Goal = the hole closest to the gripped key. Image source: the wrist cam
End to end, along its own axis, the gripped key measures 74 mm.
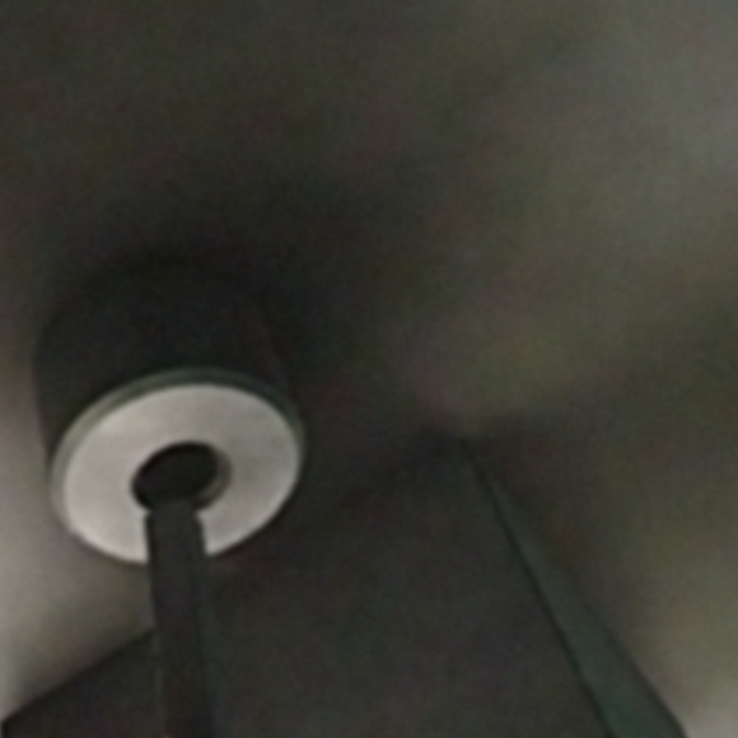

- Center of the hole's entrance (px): [181, 480]
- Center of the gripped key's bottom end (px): [172, 517]
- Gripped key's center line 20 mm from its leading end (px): [183, 609]
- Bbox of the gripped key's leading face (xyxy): [140, 494, 204, 539]
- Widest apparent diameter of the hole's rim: 98 px
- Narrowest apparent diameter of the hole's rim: 69 px
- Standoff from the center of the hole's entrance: 4.4 mm
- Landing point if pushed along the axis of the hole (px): [167, 499]

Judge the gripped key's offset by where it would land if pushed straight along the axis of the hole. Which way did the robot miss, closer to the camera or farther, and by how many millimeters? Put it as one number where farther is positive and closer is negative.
+3.6 mm

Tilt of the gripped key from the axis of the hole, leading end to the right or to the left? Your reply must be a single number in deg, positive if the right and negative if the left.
6

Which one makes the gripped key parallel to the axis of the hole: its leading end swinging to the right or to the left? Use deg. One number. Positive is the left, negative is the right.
6
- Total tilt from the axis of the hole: 6 degrees
